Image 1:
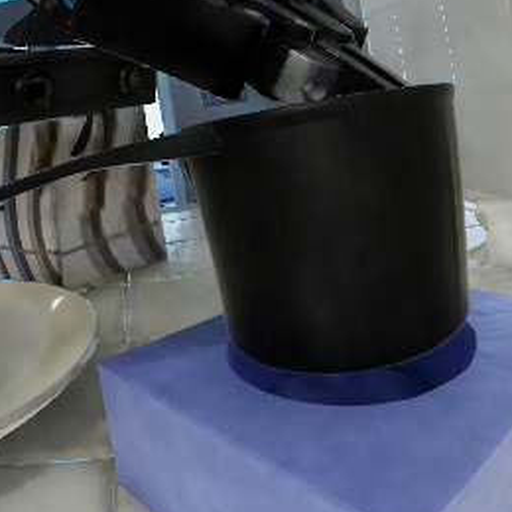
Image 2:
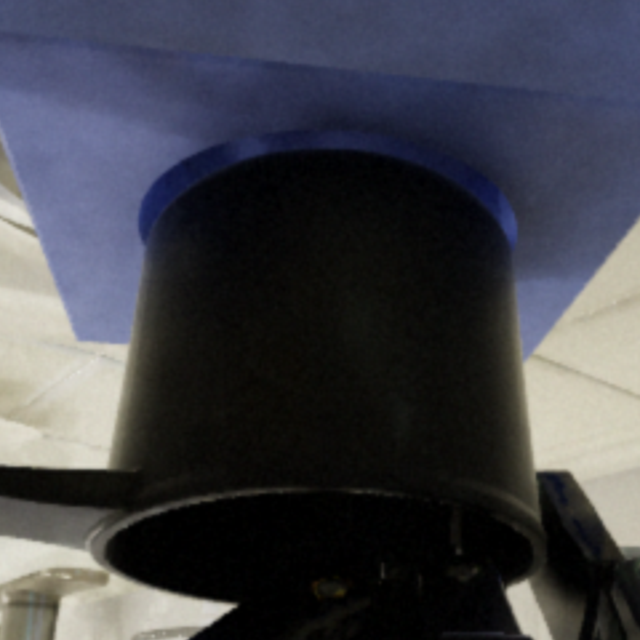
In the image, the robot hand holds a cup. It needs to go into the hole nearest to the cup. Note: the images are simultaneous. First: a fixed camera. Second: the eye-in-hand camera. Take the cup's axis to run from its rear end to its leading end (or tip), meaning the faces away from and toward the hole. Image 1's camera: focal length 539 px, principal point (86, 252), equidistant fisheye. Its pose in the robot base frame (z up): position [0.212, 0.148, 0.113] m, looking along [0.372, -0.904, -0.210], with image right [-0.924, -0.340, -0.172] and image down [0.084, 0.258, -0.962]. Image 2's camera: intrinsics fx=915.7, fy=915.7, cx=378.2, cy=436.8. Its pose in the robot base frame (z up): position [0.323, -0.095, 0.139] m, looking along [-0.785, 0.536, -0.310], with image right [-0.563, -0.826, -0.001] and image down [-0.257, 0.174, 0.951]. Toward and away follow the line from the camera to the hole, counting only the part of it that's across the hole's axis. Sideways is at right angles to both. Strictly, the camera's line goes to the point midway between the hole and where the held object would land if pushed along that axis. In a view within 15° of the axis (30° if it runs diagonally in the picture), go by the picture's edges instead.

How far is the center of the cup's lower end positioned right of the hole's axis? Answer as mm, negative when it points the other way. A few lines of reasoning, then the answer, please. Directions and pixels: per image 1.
Leading end at (350, 328), hole at (352, 339)
Gap along the axis ≈ 3.2 mm
Pushed straight in, it lands at (350, 338)
Its miss has a component of 2.3 px left
Scale that way ≈ 3.39 px/mm
Offset = 2.3 / 3.39 = 0.7 mm
=> -0.7
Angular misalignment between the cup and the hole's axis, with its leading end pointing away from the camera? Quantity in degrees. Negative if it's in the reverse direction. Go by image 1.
-3
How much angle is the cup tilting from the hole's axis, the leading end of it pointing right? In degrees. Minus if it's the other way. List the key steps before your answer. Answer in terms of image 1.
Leading end at (350, 328)
50 mm back along its center line: (325, 150)
If it were straight, that would be at (339, 149)
The difference has a component of 14.0 px left
At about 3.66 px/mm, that's 14.0 / 3.66 = 3.8 mm
Its rear end leans asin(3.8 / 50) = 4° that way, so its leading end points right
=> 4
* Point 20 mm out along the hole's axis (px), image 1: (351, 271)
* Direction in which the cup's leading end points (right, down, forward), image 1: [0.21, 0.97, 0.12]
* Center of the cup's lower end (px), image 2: (330, 259)
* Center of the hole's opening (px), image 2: (330, 246)
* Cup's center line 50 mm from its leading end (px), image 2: (328, 498)
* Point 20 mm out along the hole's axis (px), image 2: (328, 339)
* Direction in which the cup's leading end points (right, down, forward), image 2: [-0.02, -0.92, 0.40]
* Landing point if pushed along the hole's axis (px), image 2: (330, 244)
